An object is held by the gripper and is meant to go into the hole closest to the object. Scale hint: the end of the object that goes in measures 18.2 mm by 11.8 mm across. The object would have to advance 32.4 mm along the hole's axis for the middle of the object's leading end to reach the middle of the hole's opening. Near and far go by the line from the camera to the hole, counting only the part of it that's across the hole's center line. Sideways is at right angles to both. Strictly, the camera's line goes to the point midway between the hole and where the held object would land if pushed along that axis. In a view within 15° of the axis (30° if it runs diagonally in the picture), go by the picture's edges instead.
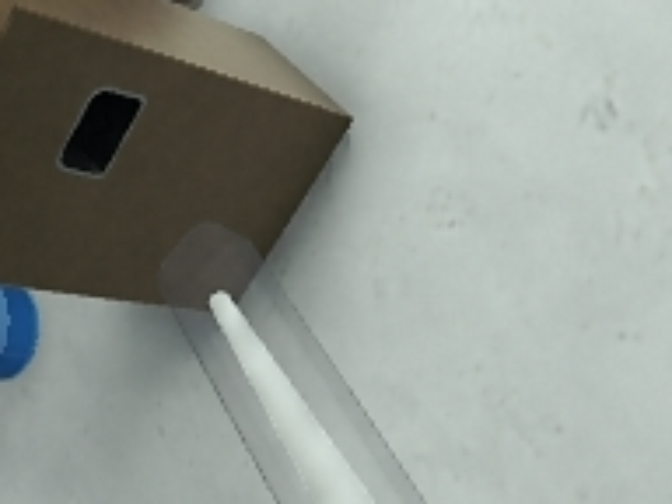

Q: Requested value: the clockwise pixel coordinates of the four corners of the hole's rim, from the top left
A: (96, 87), (144, 101), (102, 176), (55, 165)
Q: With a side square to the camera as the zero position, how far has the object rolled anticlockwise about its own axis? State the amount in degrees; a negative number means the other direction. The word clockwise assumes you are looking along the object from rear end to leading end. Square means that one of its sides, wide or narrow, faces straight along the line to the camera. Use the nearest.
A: 24
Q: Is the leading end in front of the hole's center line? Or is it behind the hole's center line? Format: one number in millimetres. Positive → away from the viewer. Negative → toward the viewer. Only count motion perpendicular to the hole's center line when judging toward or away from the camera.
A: 9.5
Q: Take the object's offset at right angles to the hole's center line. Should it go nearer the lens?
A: Yes
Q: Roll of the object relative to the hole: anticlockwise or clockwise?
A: clockwise
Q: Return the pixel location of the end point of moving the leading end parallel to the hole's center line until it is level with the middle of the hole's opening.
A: (117, 161)
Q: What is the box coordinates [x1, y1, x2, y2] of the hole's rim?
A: [55, 87, 144, 176]
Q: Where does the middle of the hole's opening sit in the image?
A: (99, 132)
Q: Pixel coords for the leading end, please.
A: (194, 250)
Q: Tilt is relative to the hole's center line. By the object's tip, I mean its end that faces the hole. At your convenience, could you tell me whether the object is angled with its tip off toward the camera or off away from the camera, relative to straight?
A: Away
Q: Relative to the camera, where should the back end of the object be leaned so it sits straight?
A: Away from the camera
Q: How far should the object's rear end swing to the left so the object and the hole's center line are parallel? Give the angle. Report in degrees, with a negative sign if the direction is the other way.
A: -6
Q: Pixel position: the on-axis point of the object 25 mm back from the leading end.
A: (241, 328)
